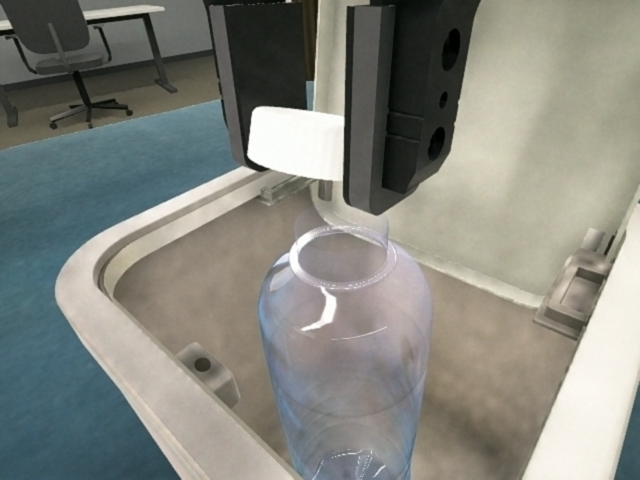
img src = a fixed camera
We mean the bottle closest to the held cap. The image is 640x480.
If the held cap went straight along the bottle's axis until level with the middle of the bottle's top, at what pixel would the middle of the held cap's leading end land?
[321, 256]

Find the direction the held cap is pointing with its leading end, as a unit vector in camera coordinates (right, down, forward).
[-0.15, 0.92, 0.36]

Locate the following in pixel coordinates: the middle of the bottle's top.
[342, 252]

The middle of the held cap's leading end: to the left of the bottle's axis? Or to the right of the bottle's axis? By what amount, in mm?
5.8 mm left

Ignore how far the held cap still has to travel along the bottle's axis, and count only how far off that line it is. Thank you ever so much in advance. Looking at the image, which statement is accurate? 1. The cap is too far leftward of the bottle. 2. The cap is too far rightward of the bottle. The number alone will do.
1

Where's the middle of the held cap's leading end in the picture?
[314, 164]

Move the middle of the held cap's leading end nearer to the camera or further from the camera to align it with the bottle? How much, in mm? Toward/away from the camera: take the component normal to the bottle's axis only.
1.5 mm further

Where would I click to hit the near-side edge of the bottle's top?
[345, 289]

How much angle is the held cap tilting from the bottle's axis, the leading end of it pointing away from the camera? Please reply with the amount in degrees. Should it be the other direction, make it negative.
-14

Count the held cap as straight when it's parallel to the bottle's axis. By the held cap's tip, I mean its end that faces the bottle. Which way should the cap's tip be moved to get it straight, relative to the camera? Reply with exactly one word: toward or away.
away

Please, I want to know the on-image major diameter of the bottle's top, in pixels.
110

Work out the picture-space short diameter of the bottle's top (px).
66

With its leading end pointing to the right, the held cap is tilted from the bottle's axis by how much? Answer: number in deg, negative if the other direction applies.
-13

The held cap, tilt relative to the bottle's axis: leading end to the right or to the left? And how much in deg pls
13 degrees left

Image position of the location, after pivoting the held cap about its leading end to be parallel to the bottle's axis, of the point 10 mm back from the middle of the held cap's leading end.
[310, 122]

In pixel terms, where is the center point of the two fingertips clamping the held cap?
[322, 151]
